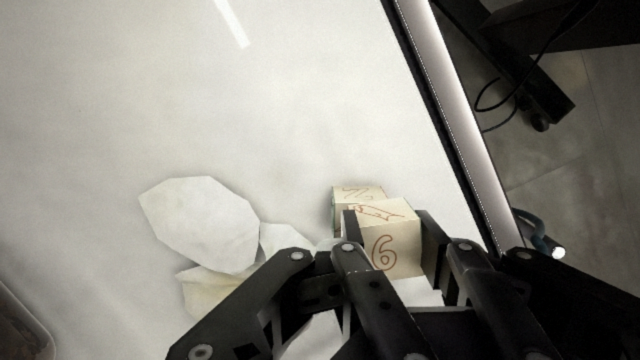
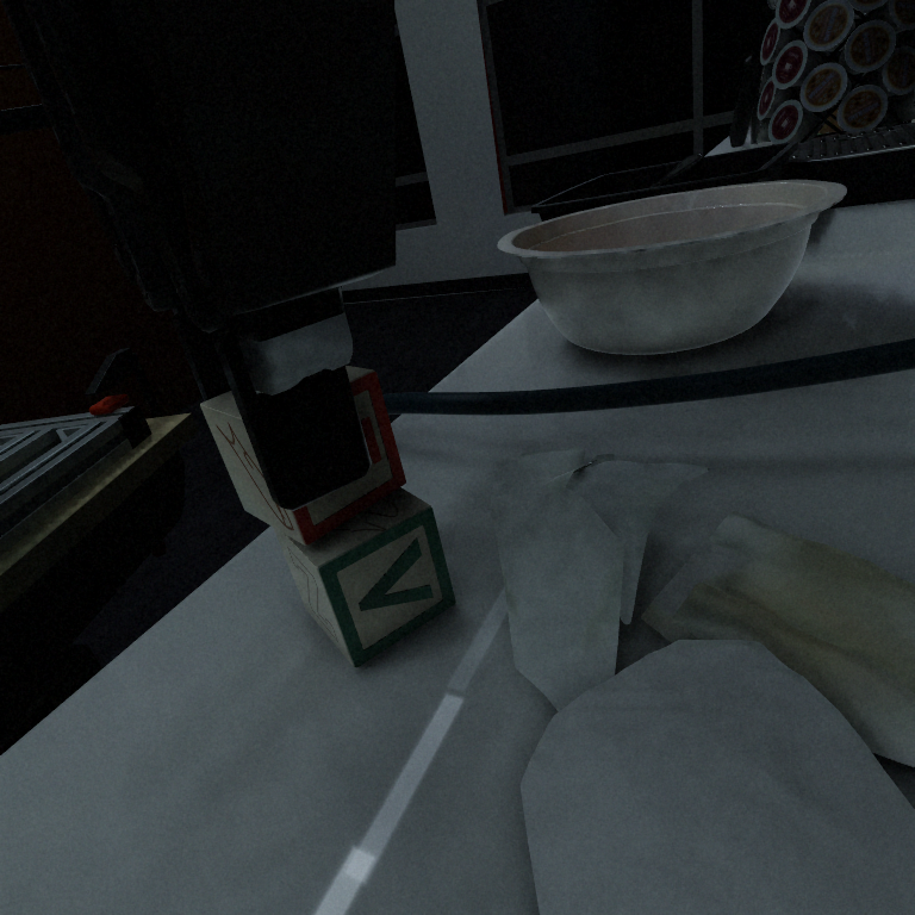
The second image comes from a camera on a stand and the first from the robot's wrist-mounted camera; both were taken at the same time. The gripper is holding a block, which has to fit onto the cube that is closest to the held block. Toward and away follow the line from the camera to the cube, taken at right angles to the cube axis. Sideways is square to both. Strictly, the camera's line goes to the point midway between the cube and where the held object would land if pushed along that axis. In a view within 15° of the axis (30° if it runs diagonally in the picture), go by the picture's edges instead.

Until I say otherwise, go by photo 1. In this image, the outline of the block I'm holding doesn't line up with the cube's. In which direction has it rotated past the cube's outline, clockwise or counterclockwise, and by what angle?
Counterclockwise, 9°.
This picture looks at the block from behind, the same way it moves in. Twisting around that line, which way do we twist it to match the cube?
Clockwise.
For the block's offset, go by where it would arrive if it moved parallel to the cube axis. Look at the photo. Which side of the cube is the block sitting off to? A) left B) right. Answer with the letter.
B
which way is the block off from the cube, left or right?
right
